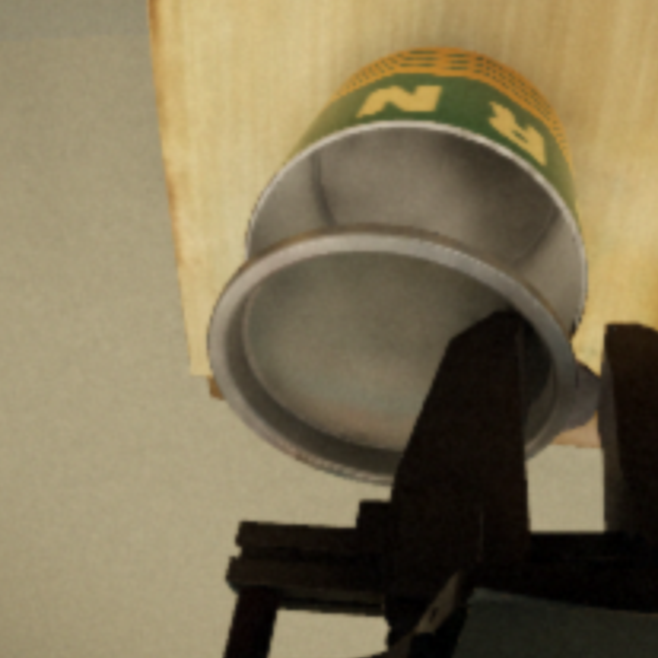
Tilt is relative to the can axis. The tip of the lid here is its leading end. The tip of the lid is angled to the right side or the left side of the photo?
It is angled to the left side.
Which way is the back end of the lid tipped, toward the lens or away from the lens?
Away from the lens
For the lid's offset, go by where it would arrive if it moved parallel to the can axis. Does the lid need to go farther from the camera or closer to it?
Closer to the camera, by 10.5 mm.
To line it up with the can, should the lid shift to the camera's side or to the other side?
the camera's side
